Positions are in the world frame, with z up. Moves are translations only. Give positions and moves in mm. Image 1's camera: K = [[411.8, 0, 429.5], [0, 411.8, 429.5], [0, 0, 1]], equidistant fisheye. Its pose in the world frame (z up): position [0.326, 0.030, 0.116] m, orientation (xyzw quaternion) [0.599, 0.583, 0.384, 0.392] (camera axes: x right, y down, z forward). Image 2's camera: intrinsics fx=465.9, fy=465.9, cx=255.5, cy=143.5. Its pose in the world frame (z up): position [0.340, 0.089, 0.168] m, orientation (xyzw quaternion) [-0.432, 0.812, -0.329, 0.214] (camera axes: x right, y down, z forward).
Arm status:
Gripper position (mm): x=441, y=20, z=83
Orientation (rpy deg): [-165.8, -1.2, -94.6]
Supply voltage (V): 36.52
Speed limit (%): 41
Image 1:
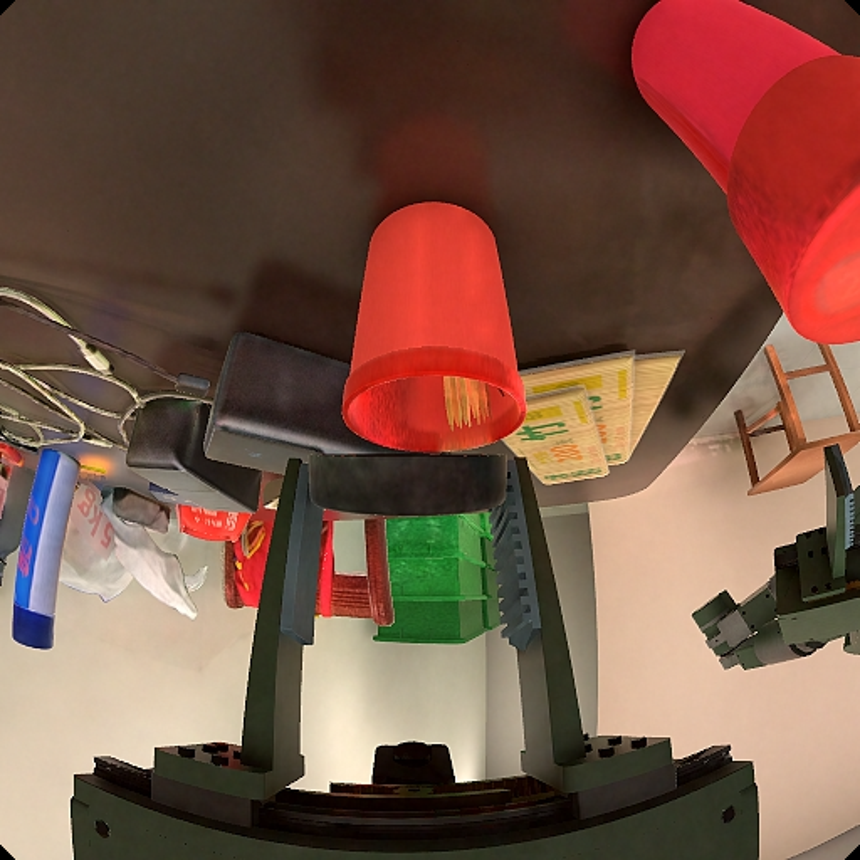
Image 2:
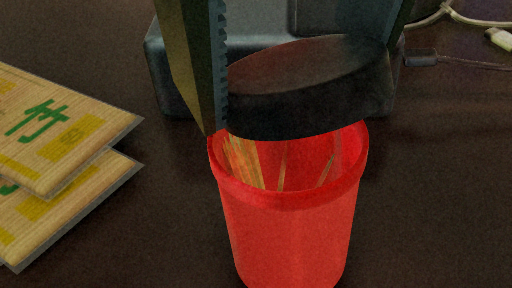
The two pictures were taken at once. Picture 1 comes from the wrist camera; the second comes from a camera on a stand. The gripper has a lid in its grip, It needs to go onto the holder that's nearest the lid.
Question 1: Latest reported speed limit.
41%

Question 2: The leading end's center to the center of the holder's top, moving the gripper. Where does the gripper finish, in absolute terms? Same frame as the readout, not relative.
x=441, y=27, z=73
